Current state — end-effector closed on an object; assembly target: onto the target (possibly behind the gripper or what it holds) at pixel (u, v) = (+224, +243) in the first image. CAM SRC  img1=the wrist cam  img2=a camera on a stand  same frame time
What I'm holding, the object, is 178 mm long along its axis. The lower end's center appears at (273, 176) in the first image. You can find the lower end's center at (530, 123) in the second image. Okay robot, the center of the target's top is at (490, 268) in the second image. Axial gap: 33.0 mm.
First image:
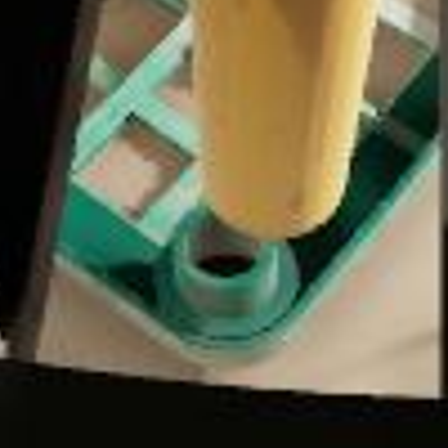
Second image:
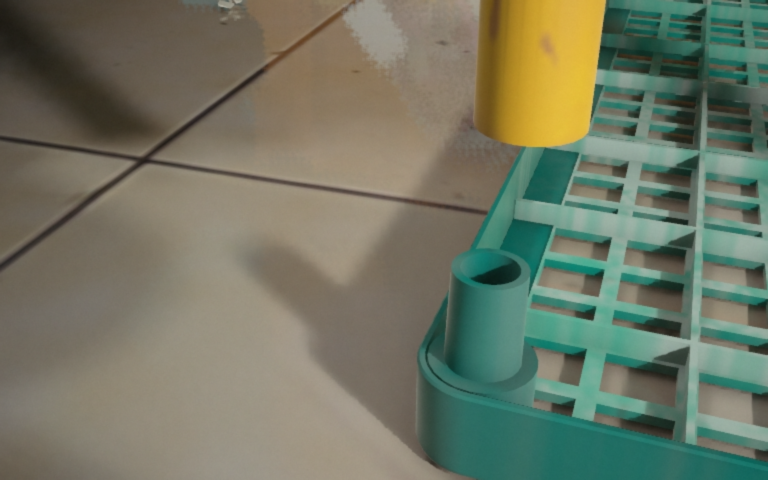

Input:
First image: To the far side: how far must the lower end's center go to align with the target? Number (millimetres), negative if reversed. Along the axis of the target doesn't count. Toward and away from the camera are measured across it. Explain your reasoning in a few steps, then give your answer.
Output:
The first image: lower end at (273, 176), target at (224, 243)
The second image: lower end at (530, 123), target at (490, 268)
Let g be the gap along the axis, d the offset away from the first image's camera, and s the offset to the right in the first image
s ≈ 7.0 mm
In the first image it looks 9.8 mm out along the axis: 0.26 g + 0.96 d - 0.04 s = 9.8
In the second image it looks 25.3 mm out along the axis: 0.85 g + 0.24 d - 0.46 s = 25.3
Solving: g = 33.1 mm, d = 1.5 mm
Answer: -1.5

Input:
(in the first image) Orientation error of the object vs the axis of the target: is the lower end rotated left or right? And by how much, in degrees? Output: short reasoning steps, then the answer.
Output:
Lower end at (273, 176)
50 mm back along its center line: (279, 62)
If it were straight, that would be at (277, 55)
The difference has a component of 2.4 px right
At about 8.82 px/mm, that's 2.4 / 8.82 = 0.3 mm
Its upper end leans asin(0.3 / 50) = 0° that way
Answer: 0°

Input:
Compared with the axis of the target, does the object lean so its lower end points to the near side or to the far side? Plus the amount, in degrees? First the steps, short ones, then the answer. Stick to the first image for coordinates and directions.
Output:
If it were straight, the object would be seen about 17° from end-on
It's seen about 16° from end-on
Its upper end leans 17 - 16 = 1° to the near side, so its lower end points to the far side
Answer: Far side, 1°

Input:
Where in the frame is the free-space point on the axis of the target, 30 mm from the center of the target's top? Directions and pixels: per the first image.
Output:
(221, 191)

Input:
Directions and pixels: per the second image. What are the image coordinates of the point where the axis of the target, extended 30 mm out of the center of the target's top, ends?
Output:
(503, 125)

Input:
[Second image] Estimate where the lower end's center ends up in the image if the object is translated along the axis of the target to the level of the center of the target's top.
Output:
(513, 285)

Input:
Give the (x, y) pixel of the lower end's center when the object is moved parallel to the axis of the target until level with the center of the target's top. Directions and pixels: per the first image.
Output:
(270, 235)

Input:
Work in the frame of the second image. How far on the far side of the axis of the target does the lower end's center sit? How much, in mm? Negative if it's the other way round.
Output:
-5.5

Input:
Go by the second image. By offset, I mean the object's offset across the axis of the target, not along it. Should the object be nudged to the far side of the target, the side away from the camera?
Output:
Yes
